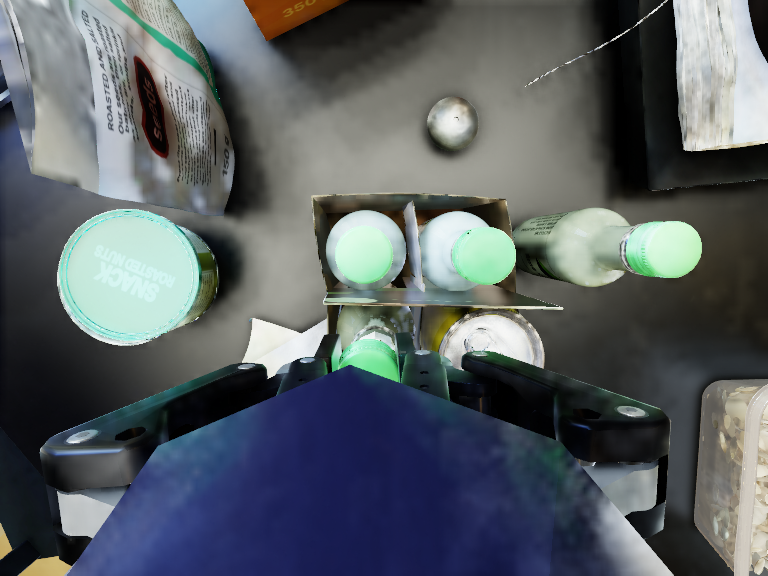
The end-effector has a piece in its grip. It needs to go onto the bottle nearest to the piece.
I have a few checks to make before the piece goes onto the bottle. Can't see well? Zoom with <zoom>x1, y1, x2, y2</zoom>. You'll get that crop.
<zoom>310, 320, 420, 430</zoom>
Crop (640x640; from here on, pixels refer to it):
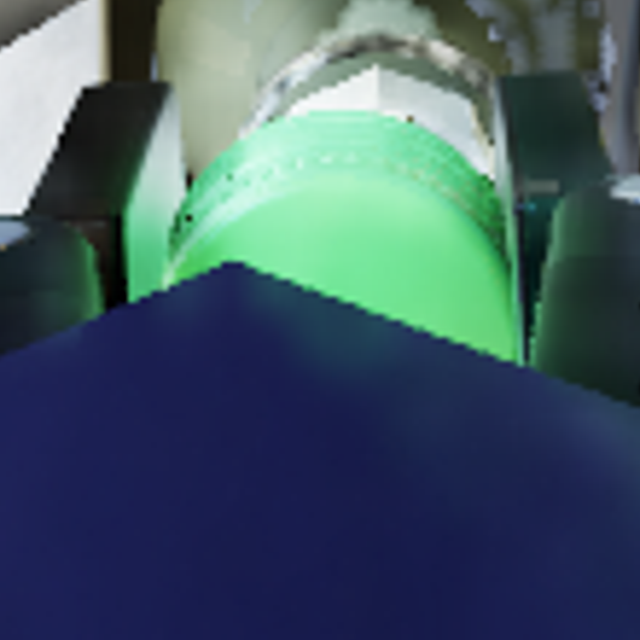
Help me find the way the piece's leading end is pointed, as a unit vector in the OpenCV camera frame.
[-0.03, -0.11, 0.99]
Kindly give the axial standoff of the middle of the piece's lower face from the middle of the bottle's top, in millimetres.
12.8 mm
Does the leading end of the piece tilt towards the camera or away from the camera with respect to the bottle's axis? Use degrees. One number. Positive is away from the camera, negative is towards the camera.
0
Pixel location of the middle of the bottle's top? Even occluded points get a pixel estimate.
[383, 234]
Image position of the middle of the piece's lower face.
[342, 279]
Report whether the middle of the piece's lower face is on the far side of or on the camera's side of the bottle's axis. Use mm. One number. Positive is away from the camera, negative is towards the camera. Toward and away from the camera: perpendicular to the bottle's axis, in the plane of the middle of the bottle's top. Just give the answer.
-0.3
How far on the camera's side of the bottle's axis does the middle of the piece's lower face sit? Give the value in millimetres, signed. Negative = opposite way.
0.3
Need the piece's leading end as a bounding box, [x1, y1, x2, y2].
[165, 105, 519, 449]
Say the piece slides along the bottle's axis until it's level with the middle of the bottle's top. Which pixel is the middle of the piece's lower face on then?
[345, 229]
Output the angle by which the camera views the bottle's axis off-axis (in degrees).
16 degrees
